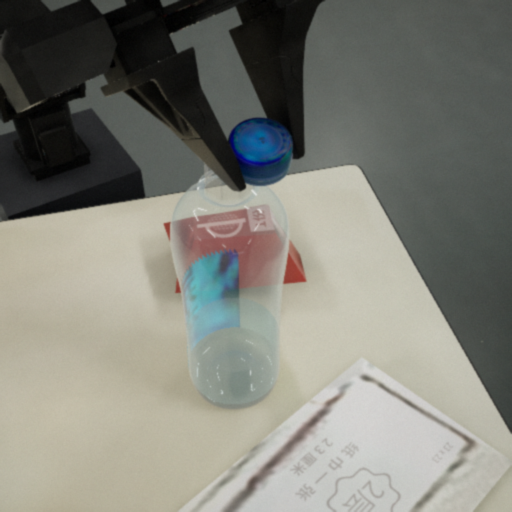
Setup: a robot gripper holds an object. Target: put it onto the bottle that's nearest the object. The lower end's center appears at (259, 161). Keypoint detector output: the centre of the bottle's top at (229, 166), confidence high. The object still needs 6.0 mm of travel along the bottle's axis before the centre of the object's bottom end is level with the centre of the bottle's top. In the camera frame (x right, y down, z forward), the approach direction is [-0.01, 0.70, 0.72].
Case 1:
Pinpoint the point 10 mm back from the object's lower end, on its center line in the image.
(260, 148)
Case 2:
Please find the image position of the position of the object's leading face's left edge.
(227, 160)
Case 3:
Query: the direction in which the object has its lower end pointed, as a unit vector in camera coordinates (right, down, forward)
[-0.04, 0.51, 0.86]
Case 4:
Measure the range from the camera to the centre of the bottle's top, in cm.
31.1 cm
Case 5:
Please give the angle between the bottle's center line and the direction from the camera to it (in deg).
53
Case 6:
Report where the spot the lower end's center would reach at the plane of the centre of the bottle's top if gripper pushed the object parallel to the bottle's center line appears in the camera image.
(259, 170)
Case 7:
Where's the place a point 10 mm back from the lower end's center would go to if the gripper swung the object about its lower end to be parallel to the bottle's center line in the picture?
(259, 144)
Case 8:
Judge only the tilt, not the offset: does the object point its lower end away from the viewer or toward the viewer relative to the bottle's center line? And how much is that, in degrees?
14 degrees away
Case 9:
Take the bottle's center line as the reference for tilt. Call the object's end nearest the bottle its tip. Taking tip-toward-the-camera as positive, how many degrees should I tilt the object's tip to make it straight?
14 degrees
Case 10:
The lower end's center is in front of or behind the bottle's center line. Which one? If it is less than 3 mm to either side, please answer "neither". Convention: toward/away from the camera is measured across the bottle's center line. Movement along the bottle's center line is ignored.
in front
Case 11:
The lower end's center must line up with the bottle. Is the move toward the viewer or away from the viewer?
away
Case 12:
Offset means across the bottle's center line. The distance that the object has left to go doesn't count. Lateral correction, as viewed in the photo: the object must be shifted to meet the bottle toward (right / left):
Left
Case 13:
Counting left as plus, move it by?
15.4 mm
